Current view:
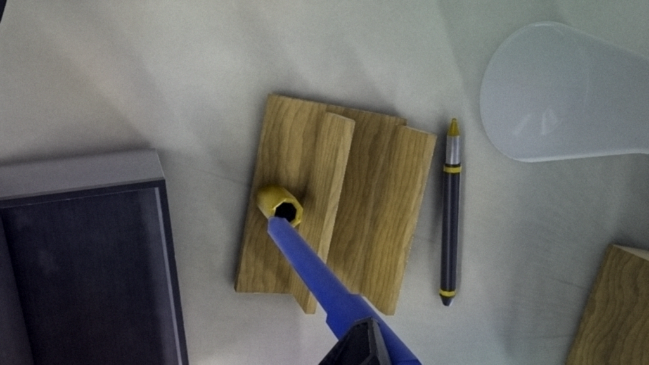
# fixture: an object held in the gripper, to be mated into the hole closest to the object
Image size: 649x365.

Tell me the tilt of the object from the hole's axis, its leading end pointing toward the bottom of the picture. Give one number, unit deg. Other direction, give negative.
+0.5

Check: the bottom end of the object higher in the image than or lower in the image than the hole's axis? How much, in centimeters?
0.20 cm higher

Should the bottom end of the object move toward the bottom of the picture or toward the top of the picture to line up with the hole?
down

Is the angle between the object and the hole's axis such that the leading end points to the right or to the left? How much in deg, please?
0.9° right

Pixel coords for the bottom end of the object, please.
(270, 218)

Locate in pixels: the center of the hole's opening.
(286, 213)

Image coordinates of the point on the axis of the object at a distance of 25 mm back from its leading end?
(284, 235)

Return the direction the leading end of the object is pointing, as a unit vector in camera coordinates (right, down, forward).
[-0.33, -0.24, 0.91]

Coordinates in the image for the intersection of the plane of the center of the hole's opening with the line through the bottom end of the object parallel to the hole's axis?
(266, 212)
